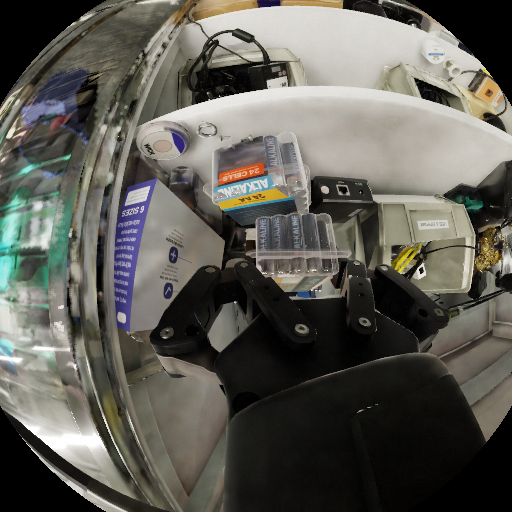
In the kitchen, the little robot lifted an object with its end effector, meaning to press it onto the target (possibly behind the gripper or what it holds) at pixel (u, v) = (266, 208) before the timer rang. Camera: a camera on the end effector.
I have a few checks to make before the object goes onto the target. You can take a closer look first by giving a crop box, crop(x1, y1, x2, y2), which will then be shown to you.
crop(130, 80, 400, 350)
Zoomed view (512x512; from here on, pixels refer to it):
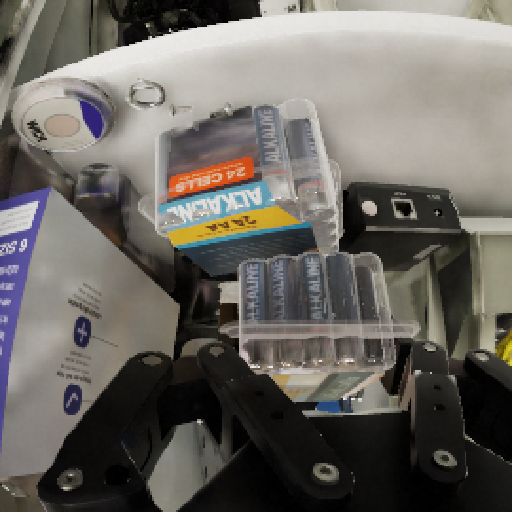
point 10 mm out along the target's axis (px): (261, 264)
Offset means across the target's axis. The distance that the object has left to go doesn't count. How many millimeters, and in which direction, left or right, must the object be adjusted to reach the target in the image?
16 mm, left
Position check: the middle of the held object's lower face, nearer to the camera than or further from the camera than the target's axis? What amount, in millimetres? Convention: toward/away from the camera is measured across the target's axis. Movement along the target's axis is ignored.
Hard to tell from this view: probably between 7 mm nearer and 4 mm further. A closer look or another angle would help.
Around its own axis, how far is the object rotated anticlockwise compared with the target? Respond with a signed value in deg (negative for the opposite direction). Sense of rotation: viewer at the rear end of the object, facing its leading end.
-15
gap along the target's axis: 24 mm
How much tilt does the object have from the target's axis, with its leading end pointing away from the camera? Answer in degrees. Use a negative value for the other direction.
10
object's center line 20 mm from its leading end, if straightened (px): (308, 334)
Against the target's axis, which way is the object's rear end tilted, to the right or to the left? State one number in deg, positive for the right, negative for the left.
-4
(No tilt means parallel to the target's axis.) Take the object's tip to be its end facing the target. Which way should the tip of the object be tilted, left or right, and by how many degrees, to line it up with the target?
Left, 4 degrees
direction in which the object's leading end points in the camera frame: [-0.01, -0.94, 0.33]
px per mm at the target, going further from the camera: 0.8
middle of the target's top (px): (259, 243)
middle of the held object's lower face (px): (302, 288)
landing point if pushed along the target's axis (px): (295, 238)
